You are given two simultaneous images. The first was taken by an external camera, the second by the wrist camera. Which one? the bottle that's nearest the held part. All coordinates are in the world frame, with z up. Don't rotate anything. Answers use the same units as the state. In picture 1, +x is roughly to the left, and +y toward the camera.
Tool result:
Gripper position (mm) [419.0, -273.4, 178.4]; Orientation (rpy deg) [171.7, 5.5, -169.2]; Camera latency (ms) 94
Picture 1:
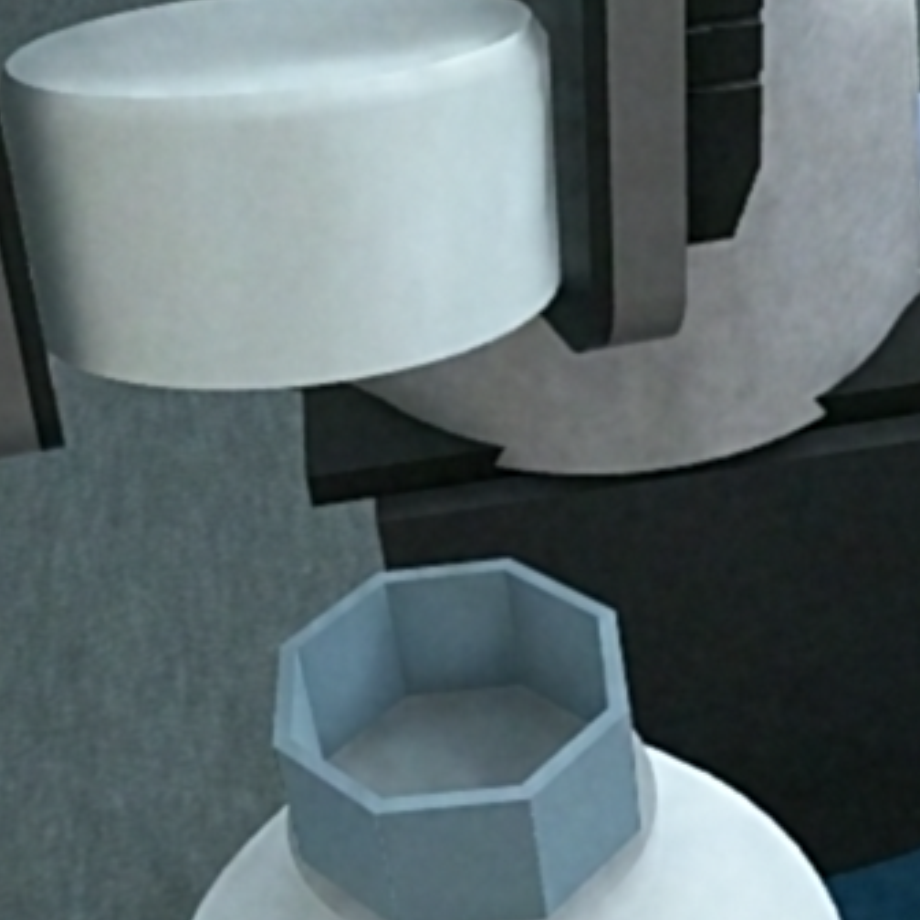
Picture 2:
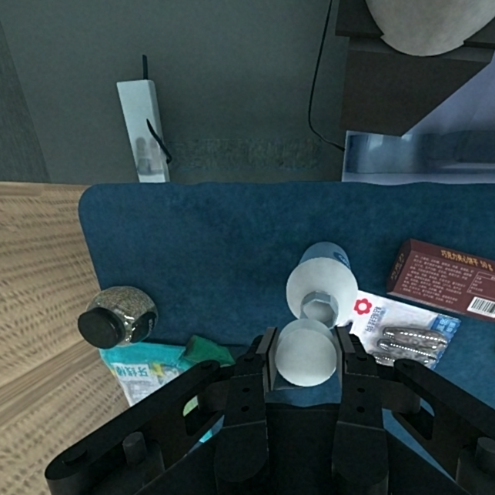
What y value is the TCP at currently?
-273.4 mm
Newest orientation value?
[171.7, 5.5, -169.2]
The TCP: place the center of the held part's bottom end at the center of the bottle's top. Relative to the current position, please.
[-5.5, -1.1, -38.7]
